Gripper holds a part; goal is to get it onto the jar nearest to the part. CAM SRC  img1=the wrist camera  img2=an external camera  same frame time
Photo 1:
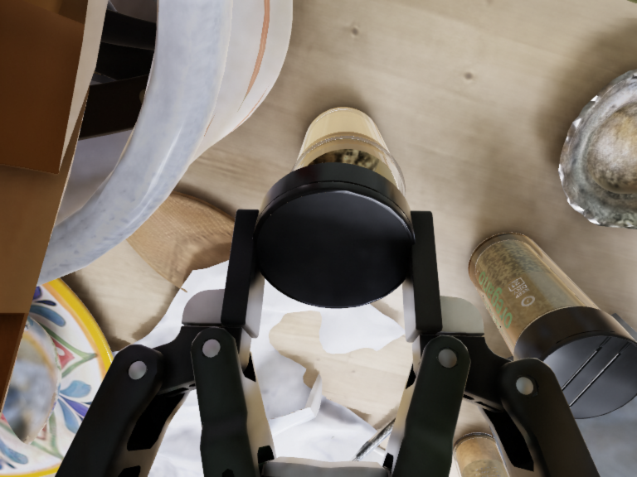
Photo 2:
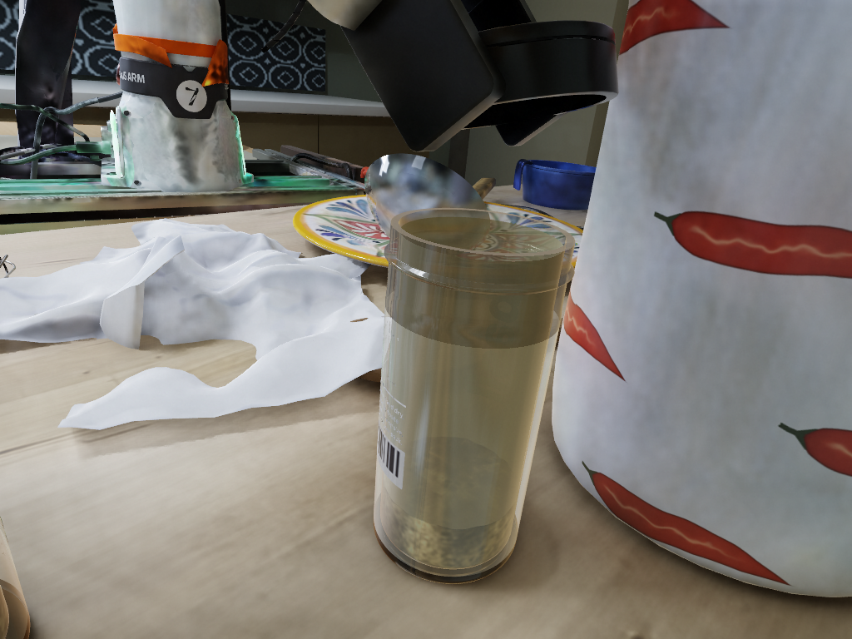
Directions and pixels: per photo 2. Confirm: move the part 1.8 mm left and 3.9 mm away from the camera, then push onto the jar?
No. That move goes the wrong way. Swing the part's rear end 13 deg right and 8 deg towards the camera, pivoting on its leading end. Move the part 1.8 mm left and 3.9 mm towards the camera. Then push it straight on.
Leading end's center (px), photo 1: (334, 229)
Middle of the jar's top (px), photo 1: (345, 202)
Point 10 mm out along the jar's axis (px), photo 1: (346, 211)
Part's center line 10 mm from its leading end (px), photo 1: (333, 249)
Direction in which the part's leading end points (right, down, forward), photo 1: [0.07, -0.65, 0.76]
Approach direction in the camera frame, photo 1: [0.04, -0.42, 0.91]
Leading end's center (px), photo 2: (504, 114)
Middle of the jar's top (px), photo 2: (482, 228)
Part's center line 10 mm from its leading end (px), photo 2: (500, 69)
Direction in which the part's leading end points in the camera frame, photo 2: [0.13, 0.96, 0.25]
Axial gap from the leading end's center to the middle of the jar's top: 26.5 mm
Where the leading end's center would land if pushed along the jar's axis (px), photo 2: (489, 225)
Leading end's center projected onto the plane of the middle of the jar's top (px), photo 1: (334, 201)
